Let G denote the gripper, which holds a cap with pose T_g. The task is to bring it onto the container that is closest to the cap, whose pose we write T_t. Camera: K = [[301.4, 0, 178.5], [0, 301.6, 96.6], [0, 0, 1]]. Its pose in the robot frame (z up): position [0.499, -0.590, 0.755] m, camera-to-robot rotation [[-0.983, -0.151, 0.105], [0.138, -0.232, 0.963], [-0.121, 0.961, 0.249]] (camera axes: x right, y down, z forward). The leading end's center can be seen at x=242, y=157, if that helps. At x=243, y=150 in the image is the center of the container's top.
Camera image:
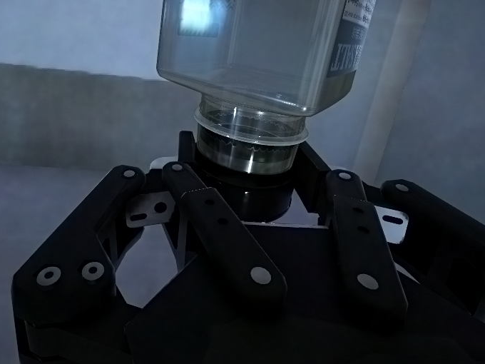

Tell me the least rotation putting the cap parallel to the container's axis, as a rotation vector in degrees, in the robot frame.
[4, 2, 0]

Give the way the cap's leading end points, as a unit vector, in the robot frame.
[0.03, -0.07, -1.00]

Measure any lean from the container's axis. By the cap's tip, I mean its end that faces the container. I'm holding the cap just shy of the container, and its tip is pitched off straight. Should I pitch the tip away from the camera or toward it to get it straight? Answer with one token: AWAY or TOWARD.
AWAY

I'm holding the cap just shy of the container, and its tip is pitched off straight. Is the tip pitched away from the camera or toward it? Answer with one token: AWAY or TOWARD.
TOWARD

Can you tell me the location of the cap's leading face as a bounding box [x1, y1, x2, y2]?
[189, 133, 298, 189]

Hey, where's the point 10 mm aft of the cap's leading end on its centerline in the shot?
x=239, y=173

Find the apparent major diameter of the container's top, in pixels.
99

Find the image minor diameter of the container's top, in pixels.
37

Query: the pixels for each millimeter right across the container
2.0

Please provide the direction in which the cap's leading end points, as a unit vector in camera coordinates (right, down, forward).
[0.08, -0.95, -0.31]

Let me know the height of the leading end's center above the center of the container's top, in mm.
4

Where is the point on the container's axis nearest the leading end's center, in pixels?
x=242, y=157

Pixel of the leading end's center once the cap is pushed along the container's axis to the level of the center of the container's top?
x=243, y=150

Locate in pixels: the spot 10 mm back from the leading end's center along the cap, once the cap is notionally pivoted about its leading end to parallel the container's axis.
x=239, y=174
